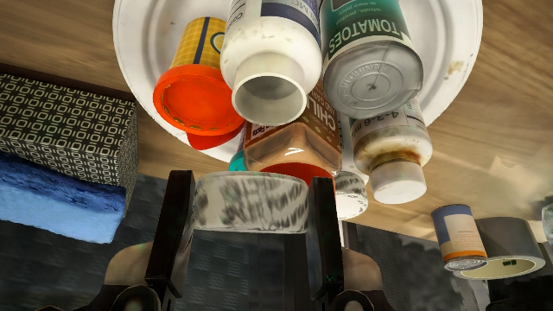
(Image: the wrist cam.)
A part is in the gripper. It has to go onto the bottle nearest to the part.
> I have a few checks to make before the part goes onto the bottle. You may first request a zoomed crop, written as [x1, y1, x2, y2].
[100, 0, 390, 290]
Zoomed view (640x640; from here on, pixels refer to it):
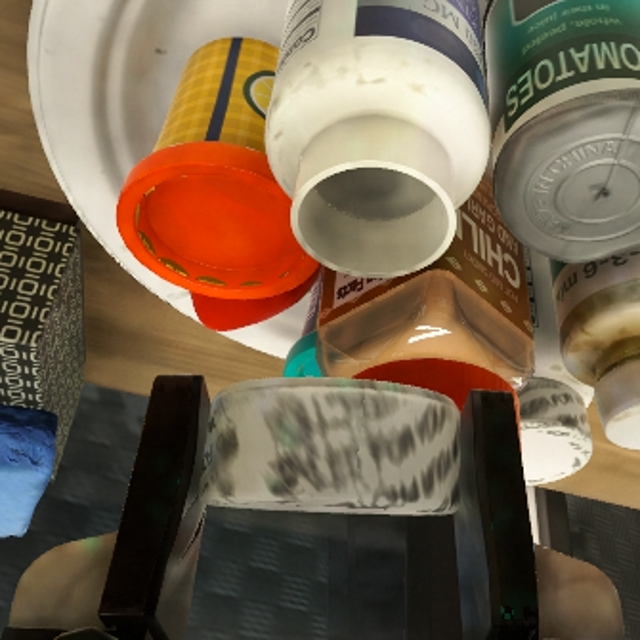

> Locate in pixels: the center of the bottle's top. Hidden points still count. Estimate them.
(373, 225)

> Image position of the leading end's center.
(338, 399)

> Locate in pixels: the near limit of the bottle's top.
(378, 160)

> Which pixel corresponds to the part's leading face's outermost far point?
(339, 417)

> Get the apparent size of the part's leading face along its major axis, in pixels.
244

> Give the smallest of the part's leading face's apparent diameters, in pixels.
44

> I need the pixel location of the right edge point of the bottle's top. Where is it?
(456, 231)

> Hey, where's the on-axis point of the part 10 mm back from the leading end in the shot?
(334, 462)

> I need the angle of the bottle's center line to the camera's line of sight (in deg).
46

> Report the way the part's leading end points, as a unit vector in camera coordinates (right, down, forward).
[0.04, -0.97, 0.26]

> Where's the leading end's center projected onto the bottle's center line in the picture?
(365, 399)

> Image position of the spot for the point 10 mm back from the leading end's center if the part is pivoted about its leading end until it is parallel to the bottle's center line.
(334, 456)

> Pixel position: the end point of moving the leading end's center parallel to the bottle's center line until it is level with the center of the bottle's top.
(351, 224)

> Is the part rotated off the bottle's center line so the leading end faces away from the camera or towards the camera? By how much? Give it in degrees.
20° towards

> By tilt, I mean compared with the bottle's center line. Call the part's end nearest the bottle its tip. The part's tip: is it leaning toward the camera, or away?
toward

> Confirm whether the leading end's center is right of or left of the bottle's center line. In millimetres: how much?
4.2 mm left

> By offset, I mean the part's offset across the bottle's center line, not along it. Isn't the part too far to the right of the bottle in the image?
No
